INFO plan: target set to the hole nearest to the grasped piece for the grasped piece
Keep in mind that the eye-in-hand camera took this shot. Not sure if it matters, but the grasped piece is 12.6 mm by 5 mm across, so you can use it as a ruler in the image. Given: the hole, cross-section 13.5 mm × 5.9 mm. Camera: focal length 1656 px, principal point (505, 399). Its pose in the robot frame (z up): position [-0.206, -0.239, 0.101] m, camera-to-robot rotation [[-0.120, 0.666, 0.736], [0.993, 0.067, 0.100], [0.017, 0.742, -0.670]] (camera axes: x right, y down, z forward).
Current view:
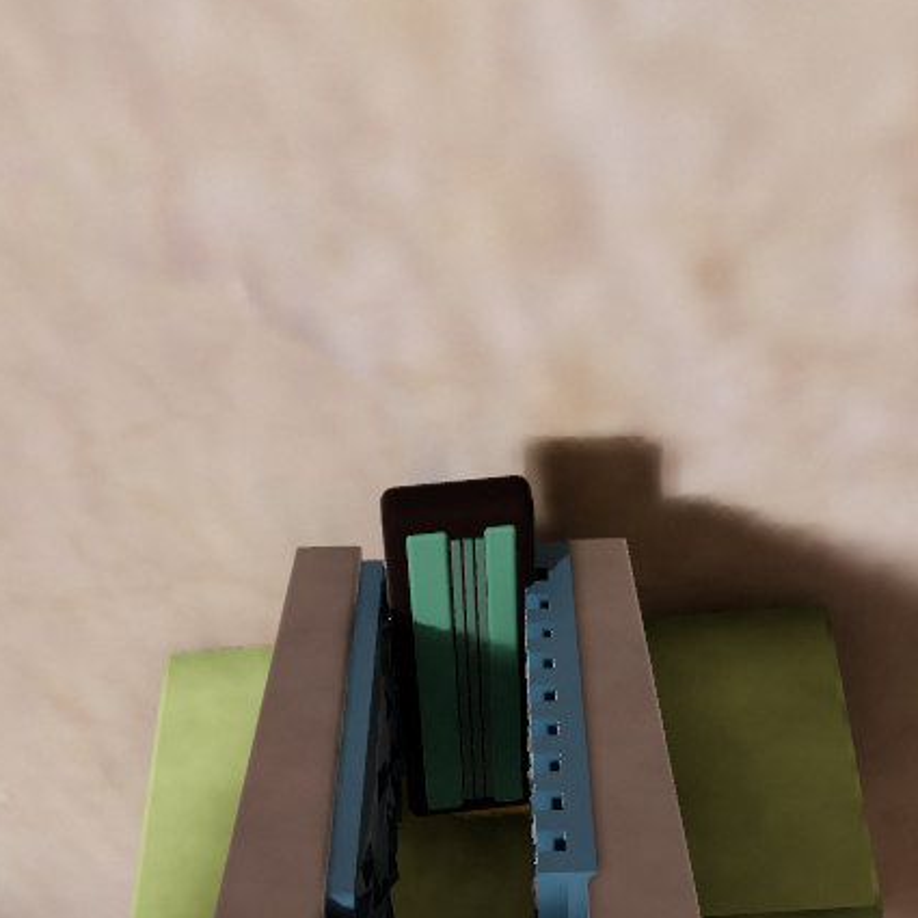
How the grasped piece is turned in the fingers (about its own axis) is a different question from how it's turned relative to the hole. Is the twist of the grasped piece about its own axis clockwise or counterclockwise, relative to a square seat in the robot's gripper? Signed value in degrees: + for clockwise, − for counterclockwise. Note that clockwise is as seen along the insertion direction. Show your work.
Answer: Across its leading end, its midline runs from (407, 803) to (536, 789)
Square in the fingers, that would run from (407, 798) to (536, 794)
So it's rolled about 6° counterclockwise
Answer: -6
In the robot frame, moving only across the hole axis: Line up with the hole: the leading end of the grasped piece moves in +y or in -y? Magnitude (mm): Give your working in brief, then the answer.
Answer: Move right ≈ 4.3 mm, along [-0.22, 0.96, -0.19]
Move away from the camera ≈ 2.1 mm, along [0.04, -0.18, -0.98]
y: 4.3 × 0.96 + 2.1 × -0.18 = 3.8 mm
Answer: +y, 3.8 mm
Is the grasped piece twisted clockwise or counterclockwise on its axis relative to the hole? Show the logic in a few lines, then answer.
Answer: Across its leading end, its midline runs from (407, 803) to (536, 789)
Matched to the hole, that would run from (407, 797) to (536, 795)
So it's rolled about 7° counterclockwise
Answer: Counterclockwise
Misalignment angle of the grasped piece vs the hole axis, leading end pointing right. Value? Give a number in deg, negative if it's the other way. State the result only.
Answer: -6
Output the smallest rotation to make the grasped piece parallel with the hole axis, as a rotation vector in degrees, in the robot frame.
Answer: [-2, 8, 5]
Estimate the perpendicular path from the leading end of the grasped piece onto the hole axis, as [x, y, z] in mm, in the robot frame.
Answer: [-0.8, 3.7, -2.9]
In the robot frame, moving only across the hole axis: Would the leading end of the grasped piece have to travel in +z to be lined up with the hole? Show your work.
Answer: Move right ≈ 4.3 mm, along [-0.22, 0.96, -0.19]
Move away from the camera ≈ 2.1 mm, along [0.04, -0.18, -0.98]
z: 4.3 × -0.19 + 2.1 × -0.98 = -2.9 mm
Answer: No
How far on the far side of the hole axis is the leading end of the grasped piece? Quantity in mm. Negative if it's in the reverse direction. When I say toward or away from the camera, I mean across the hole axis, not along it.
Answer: -2.1
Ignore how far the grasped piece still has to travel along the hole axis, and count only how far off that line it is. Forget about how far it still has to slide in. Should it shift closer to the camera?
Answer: No
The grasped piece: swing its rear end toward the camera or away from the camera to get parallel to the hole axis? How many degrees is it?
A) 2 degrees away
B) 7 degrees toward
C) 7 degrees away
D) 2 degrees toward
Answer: B
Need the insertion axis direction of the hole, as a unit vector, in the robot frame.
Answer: [0.97, 0.22, 0.00]
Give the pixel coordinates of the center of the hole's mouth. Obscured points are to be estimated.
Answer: (513, 784)
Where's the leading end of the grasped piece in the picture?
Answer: (472, 796)
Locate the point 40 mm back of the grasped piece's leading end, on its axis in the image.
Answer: (456, 493)
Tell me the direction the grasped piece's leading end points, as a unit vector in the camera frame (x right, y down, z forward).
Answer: [0.02, 0.77, 0.64]
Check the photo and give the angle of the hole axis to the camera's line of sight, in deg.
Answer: 29 degrees
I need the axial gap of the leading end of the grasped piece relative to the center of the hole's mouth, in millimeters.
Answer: 3.4 mm
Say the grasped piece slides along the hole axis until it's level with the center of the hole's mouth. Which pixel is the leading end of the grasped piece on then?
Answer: (476, 813)
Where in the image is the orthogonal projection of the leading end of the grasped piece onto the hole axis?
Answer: (510, 767)
